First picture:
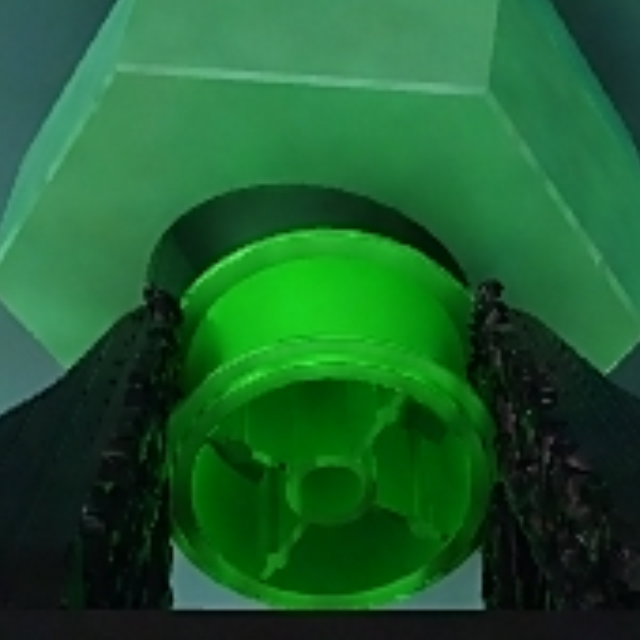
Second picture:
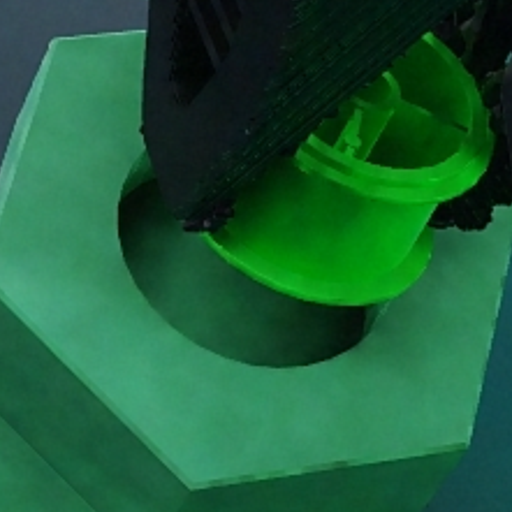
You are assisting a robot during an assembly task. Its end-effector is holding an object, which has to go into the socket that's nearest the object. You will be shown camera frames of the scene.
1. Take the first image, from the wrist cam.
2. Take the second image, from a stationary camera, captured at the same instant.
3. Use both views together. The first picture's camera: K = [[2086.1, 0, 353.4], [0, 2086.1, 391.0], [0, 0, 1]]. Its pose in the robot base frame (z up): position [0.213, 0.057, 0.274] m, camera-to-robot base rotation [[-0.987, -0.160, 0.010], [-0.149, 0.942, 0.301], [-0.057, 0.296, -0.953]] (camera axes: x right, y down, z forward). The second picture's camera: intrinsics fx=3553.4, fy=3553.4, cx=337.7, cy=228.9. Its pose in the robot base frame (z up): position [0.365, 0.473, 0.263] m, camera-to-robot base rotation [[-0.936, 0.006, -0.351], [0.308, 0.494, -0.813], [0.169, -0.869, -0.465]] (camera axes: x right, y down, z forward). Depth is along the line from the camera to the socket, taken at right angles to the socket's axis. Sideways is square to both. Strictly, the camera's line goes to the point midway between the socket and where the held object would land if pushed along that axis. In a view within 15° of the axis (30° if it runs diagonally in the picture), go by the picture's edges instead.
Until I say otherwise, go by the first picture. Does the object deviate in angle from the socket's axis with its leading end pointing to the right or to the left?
left

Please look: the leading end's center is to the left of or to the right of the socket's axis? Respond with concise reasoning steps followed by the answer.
Leading end at (324, 359), socket at (309, 308)
Gap along the axis ≈ 7.3 mm
Pushed straight in, it lands at (334, 310)
Its miss has a component of 24.1 px to the right
Scale that way ≈ 9.33 px/mm
Offset = 24.1 / 9.33 = 2.6 mm
Answer: right

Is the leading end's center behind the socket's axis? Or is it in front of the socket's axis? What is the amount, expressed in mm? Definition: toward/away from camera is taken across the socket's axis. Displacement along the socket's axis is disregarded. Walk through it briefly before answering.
The first picture: leading end at (324, 359), socket at (309, 308)
The second picture: leading end at (295, 206), socket at (259, 238)
Let g be the gap along the axis, d the offset away from the first picture's camera, and s the offset to the right in the first picture
s ≈ 2.6 mm
In the first picture it looks 4.9 mm out along the axis: 0.72 g + 0.69 d - 0.01 s = 4.9
In the second picture it looks 5.6 mm out along the axis: 0.57 g - 0.69 d + 0.45 s = 5.6
Solving: g = 7.3 mm, d = -0.4 mm
Answer: 0.4 mm in front

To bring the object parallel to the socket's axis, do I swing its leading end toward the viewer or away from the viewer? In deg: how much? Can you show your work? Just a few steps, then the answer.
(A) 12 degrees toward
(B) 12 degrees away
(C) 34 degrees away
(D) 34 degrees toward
Leading end at (324, 359)
20 mm back along its center line: (330, 480)
If it were straight, that would be at (297, 506)
The difference has a component of 27.4 px toward the viewer
At about 6.43 px/mm, that's 27.4 / 6.43 = 4.3 mm
Its rear end leans asin(4.3 / 20) = 12° that way, so its leading end points away from the viewer
Answer: A
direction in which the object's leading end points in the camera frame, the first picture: [-0.04, -0.60, 0.80]
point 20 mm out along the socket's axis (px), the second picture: (307, 154)
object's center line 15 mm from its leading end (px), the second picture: (344, 122)
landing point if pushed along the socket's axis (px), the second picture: (278, 236)

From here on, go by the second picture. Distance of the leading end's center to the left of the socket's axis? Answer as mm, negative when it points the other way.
-1.9

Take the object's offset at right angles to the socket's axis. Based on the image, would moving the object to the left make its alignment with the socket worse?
No
